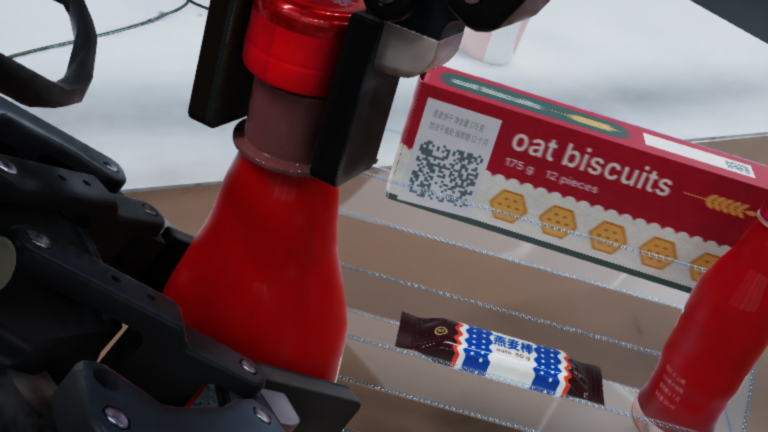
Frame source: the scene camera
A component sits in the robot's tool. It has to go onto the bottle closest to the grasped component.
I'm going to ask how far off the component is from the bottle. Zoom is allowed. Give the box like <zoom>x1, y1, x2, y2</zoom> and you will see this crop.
<zoom>220, 10, 430, 220</zoom>
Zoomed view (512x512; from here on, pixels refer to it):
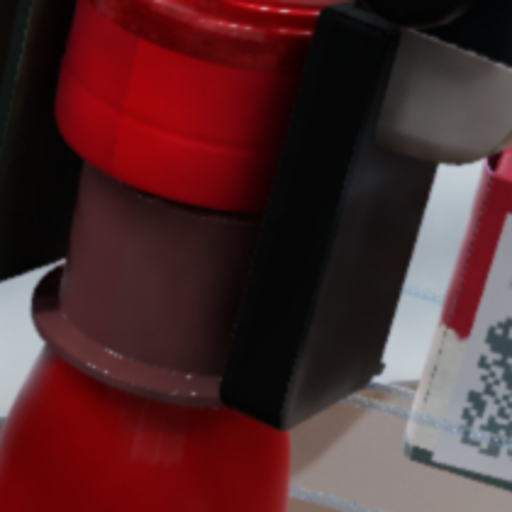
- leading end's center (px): x=200, y=144
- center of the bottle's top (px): x=210, y=164
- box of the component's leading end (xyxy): [53, 80, 345, 214]
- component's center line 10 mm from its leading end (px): x=221, y=46
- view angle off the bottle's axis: 66 deg
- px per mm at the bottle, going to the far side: 4.3
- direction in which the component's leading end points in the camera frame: [-0.24, 0.83, 0.51]
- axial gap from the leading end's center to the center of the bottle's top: 2 mm
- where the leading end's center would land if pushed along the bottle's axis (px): x=196, y=165
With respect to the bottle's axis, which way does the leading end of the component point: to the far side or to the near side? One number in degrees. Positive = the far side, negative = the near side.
0
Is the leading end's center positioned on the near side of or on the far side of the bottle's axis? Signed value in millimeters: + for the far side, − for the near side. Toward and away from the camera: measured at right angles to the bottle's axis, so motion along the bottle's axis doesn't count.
-1
